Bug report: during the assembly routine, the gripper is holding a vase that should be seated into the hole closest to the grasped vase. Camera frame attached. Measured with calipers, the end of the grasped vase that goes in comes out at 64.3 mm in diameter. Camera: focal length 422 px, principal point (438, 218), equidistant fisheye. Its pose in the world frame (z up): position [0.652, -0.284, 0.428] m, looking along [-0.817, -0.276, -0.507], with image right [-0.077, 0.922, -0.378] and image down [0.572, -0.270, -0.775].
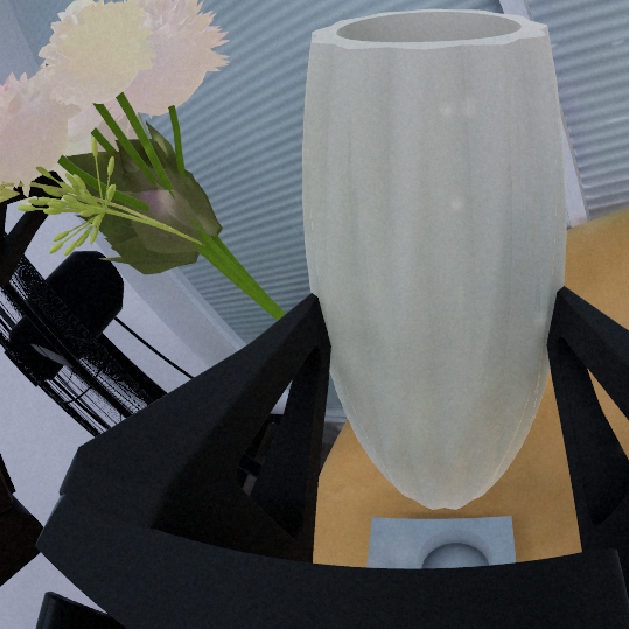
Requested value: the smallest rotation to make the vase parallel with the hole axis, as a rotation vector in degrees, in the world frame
[2, -9, 3]
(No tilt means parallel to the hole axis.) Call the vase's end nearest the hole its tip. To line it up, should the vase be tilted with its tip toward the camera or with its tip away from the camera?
Tilt it 10° with its tip toward the camera.
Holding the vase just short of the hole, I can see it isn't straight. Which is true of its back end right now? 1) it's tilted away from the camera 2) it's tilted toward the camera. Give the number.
2
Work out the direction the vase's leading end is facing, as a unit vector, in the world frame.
[-0.01, -0.36, -0.93]
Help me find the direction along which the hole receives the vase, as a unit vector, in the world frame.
[0.15, -0.33, -0.93]
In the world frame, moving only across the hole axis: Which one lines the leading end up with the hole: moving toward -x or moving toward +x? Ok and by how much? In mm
1 mm -x
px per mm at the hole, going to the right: 1.2
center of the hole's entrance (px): (455, 560)
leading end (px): (444, 469)
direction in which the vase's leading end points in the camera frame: [0.02, 0.81, 0.58]
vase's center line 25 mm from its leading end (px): (443, 452)
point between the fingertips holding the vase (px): (437, 306)
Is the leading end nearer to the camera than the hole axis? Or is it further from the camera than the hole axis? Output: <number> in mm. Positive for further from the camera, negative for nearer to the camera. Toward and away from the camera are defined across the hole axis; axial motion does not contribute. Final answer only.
0
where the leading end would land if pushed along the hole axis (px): (450, 561)
